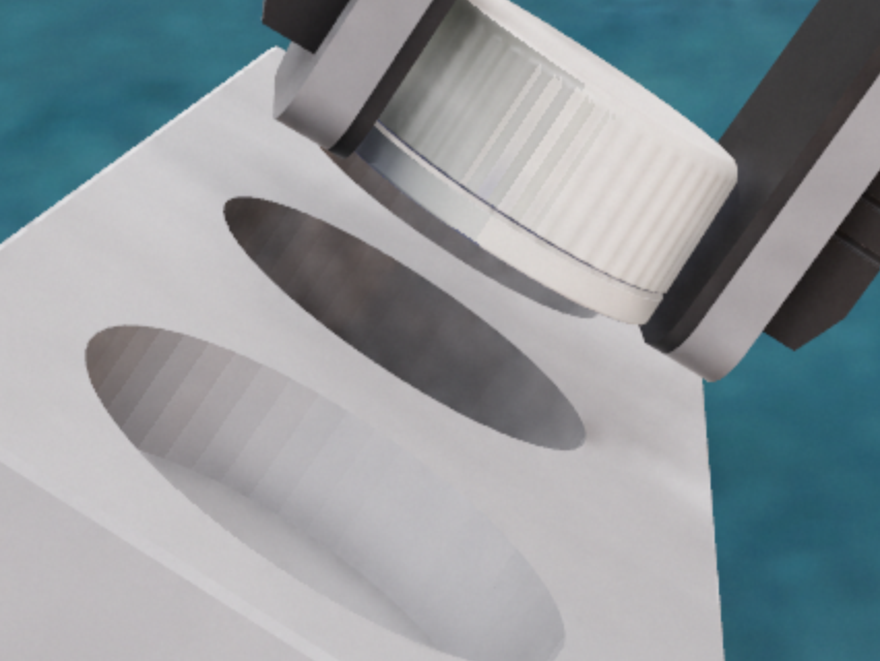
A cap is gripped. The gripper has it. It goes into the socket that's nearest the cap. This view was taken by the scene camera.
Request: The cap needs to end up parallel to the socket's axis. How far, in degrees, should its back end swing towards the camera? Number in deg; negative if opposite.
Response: 2
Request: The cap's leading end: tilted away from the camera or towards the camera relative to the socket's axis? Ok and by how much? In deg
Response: Towards, 2°
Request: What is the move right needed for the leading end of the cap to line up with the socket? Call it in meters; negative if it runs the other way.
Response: -0.0011
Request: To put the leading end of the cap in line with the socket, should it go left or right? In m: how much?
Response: Left, 0.0011 m
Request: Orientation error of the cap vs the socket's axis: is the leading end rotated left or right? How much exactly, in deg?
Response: Right, 1°
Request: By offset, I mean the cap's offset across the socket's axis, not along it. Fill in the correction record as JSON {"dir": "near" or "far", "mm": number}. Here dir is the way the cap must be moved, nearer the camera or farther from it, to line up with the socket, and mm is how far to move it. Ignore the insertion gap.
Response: {"dir": "far", "mm": 3.1}
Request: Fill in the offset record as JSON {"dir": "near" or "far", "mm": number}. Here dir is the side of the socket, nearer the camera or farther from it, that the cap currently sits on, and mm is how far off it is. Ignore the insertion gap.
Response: {"dir": "near", "mm": 3.1}
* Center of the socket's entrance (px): (408, 321)
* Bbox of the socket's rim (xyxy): [224, 196, 586, 450]
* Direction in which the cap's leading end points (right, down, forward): [-0.56, 0.83, 0.08]
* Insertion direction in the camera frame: [-0.57, 0.81, 0.11]
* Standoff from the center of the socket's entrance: 0.0123 m
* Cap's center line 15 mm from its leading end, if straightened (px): (587, 82)
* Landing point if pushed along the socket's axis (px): (414, 334)
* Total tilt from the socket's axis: 2°
